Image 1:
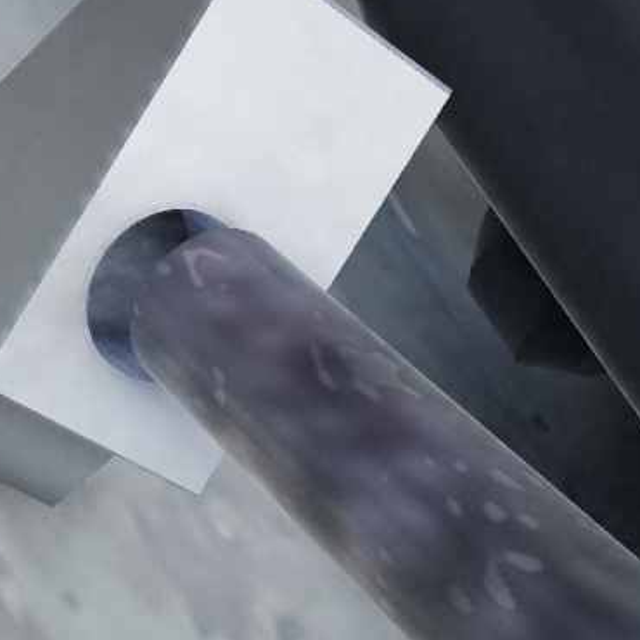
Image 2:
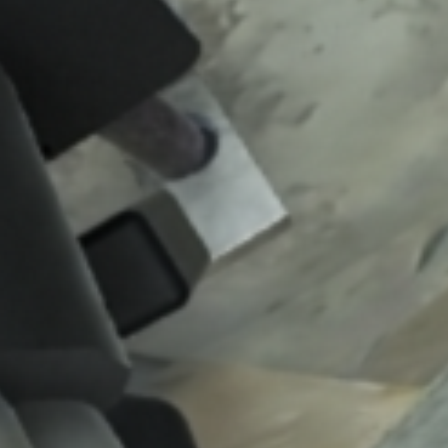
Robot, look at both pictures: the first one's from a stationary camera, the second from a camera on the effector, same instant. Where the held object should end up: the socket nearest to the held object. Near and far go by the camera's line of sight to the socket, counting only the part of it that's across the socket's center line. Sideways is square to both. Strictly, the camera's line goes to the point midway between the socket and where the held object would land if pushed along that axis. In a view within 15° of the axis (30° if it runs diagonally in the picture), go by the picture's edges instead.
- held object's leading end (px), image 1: [205, 306]
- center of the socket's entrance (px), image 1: [169, 296]
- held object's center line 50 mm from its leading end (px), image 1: [400, 490]
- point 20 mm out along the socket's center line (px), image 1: [235, 343]
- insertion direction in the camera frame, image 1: [-0.43, -0.38, 0.82]
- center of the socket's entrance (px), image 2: [184, 143]
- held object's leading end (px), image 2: [175, 150]
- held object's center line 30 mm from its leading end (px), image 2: [145, 126]
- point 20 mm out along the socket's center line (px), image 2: [174, 127]
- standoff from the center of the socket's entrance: 2.4 mm
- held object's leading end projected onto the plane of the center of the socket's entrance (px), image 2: [176, 152]
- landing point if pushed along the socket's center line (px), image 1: [198, 300]
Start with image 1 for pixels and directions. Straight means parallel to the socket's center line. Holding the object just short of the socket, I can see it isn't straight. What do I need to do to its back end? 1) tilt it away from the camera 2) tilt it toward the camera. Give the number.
2
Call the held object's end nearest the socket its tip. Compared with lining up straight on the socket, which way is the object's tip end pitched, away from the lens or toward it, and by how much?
Toward the lens, 8°
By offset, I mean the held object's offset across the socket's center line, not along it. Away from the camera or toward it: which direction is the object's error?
Away from the camera.
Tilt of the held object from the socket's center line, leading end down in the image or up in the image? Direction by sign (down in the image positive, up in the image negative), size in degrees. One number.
-6
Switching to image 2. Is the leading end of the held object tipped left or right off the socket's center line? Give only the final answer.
right
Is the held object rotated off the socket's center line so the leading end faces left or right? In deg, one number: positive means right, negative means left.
9
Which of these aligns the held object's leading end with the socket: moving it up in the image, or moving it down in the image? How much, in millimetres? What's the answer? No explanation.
up, 3.2 mm
